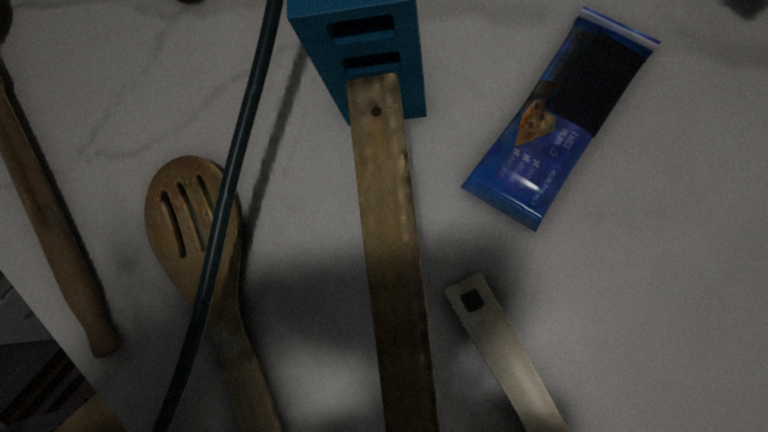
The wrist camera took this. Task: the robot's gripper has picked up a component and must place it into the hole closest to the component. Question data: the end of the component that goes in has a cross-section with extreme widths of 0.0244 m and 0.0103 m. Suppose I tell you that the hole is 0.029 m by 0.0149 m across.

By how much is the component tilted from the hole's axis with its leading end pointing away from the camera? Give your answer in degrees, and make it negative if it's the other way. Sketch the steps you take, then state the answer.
Leading end at x=372, y=80
50 mm back along its center line: x=383, y=180
If it were straight, that would be at x=377, y=181
The difference has a component of 0.7 px towards the camera
At about 0.65 px/mm, that's 0.7 / 0.65 = 1.1 mm
Its rear end leans asin(1.1 / 50) = 1° that way, so its leading end points away from the camera
So: 1

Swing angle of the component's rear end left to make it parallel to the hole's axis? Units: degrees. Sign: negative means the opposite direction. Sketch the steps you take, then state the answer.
Leading end at x=372, y=80
50 mm back along its center line: x=383, y=180
If it were straight, that would be at x=377, y=181
The difference has a component of 6.5 px right
At about 2.24 px/mm, that's 6.5 / 2.24 = 2.9 mm
Its rear end leans asin(2.9 / 50) = 3° that way, so its leading end points left
So: 3

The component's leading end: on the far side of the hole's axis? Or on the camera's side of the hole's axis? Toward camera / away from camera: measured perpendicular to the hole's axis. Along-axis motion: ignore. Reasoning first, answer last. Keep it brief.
Leading end at x=372, y=80, hole at x=371, y=63
Gap along the axis ≈ 12.8 mm
Pushed straight in, it lands at x=370, y=56
Its miss has a component of 7.5 px towards the camera
Scale that way ≈ 1.2 px/mm
Offset = 7.5 / 1.2 = 6.2 mm
So: camera's side
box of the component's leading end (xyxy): [345, 69, 398, 90]
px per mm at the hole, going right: 2.0
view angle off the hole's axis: 57 degrees
